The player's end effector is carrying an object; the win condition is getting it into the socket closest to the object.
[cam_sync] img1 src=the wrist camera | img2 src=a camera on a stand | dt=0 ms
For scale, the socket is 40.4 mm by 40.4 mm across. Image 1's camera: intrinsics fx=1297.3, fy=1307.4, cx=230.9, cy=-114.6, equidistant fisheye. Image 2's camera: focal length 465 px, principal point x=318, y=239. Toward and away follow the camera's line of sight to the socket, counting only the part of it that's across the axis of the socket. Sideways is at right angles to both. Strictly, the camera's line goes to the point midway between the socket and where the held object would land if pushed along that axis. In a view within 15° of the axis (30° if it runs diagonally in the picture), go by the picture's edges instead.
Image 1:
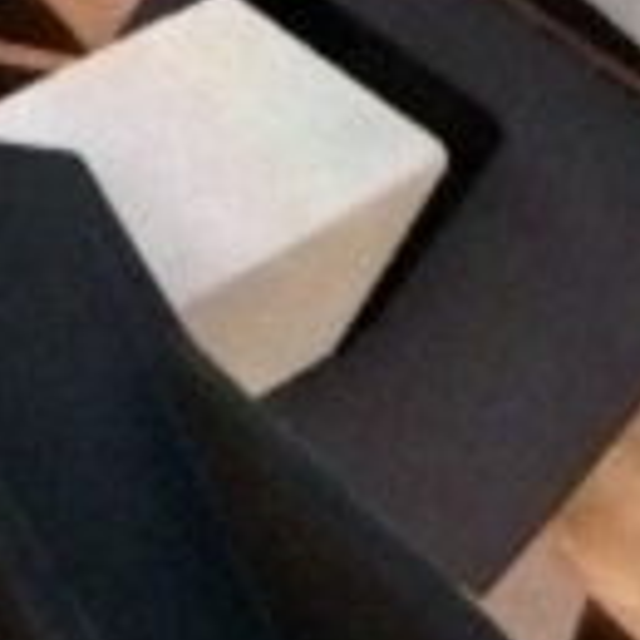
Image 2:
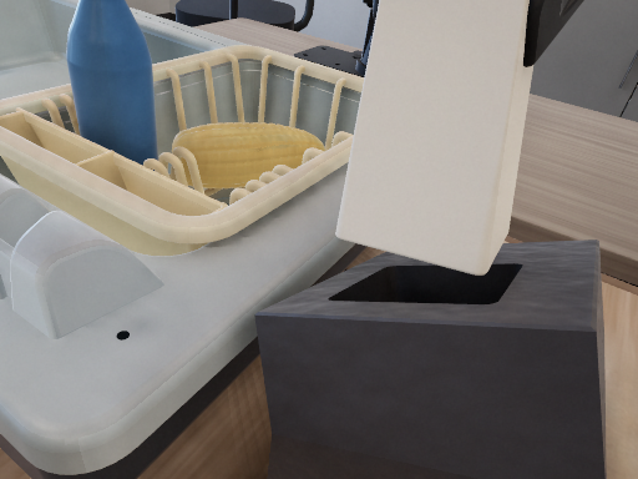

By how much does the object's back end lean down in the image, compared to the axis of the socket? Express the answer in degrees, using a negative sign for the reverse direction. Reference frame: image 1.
0
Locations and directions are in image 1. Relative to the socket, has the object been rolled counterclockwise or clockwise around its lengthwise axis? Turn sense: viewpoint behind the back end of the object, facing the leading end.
counterclockwise
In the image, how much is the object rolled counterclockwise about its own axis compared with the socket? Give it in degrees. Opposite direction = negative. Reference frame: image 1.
2
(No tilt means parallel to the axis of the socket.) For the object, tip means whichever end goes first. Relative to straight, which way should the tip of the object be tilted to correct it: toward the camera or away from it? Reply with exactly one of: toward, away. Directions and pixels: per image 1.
away
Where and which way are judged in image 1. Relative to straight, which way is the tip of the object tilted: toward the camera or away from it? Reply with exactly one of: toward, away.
toward
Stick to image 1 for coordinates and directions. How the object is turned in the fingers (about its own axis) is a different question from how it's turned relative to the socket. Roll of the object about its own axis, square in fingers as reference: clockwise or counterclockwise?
counterclockwise
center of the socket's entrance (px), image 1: x=302, y=163
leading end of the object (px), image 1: x=277, y=176
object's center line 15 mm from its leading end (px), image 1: x=210, y=215
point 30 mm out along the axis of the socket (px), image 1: x=237, y=200
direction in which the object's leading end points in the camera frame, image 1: [0.55, -0.12, 0.82]
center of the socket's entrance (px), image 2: x=429, y=281
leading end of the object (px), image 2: x=425, y=236
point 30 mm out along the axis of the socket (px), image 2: x=417, y=164
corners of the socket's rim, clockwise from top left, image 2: x=323, y=300, x=387, y=266, x=524, y=263, x=496, y=304
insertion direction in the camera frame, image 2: [0.13, 0.99, 0.11]
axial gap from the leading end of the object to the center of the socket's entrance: 11.6 mm
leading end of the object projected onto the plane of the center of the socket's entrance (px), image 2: x=429, y=281
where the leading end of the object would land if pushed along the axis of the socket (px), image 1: x=300, y=163
